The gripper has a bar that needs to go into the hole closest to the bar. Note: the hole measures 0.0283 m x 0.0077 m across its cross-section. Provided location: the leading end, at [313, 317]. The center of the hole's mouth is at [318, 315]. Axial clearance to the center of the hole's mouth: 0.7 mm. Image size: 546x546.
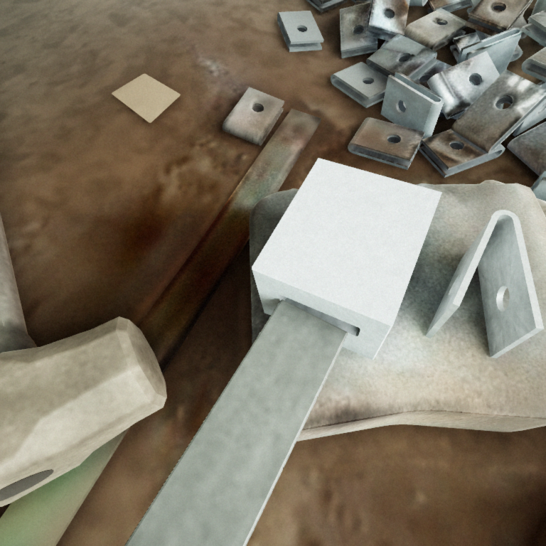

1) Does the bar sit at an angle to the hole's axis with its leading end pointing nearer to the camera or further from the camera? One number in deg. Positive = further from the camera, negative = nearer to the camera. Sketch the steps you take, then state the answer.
If it were straight, the bar would be seen about 69° from end-on
It's seen about 63° from end-on
Its rear end leans 69 - 63 = 6° nearer to the camera, so its leading end points further from the camera
Answer: +6

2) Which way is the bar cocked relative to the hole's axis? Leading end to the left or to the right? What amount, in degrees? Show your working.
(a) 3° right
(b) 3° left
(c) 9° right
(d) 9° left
Leading end at [313, 317]
50 mm back along its center line: [230, 466]
If it were straight, that would be at [239, 471]
The difference has a component of 9.8 px to the left
At about 3.78 px/mm, that's 9.8 / 3.78 = 2.6 mm
Its rear end leans asin(2.6 / 50) = 3° that way, so its leading end points to the right
Answer: a

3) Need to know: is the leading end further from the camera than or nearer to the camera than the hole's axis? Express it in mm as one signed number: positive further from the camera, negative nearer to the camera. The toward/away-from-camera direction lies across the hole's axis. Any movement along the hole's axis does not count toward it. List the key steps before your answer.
Leading end at [313, 317], hole at [318, 315]
Gap along the axis ≈ 0.7 mm
Pushed straight in, it lands at [314, 315]
Its miss has a component of 1.4 px further from the camera
Scale that way ≈ 1.09 px/mm
Offset = 1.4 / 1.09 = 1.3 mm
Answer: +1.3

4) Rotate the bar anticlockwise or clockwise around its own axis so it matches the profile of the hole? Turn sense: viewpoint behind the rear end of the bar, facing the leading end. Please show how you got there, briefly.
Across its leading end, its midline runs from [281, 300] to [347, 334]
Matched to the hole, that would run from [281, 302] to [348, 333]
So it's rolled about 4° clockwise
Answer: anticlockwise
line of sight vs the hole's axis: 69°
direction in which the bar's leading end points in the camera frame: [0.49, -0.72, 0.49]
